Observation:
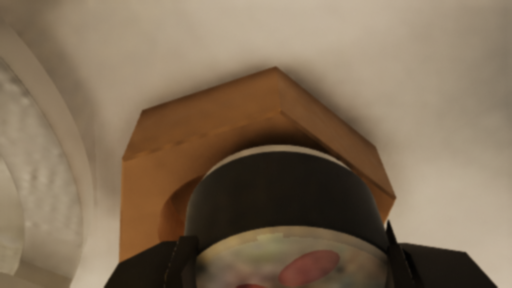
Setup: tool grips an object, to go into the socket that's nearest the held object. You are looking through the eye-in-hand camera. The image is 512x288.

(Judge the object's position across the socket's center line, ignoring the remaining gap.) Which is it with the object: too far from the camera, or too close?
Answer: Too close to the camera, 10.5 mm.
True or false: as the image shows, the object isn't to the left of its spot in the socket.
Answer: True
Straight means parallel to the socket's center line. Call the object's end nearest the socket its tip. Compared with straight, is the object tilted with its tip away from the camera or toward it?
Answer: It's tilted with its tip toward the camera.
